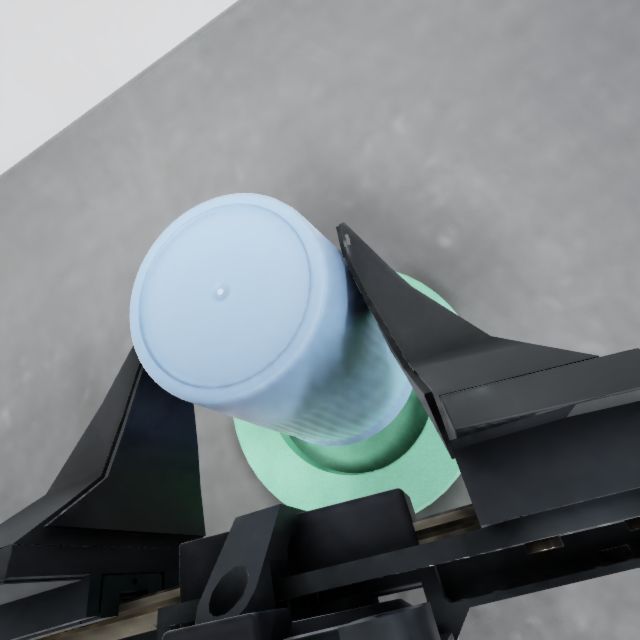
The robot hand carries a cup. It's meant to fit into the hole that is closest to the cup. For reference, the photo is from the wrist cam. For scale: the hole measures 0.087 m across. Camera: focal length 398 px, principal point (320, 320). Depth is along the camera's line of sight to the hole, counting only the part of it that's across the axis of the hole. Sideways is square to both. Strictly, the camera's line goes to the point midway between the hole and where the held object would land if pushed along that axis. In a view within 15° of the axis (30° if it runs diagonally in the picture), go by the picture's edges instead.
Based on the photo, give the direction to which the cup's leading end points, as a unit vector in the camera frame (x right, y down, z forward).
[0.30, 0.26, 0.92]
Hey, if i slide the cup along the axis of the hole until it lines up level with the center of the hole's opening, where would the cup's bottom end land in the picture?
(337, 362)
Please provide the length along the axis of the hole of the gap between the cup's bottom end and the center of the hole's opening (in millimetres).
11.0
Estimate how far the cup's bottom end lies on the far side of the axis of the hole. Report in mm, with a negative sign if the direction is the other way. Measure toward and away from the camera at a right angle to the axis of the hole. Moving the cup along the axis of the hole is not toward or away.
9.8
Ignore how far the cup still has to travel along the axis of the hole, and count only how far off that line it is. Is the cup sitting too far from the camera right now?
Yes
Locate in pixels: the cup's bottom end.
(332, 358)
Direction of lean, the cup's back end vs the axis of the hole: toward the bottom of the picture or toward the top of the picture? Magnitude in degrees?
0 deg
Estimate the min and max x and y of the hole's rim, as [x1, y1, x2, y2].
[269, 305, 432, 474]
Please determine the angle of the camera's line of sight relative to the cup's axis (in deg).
18
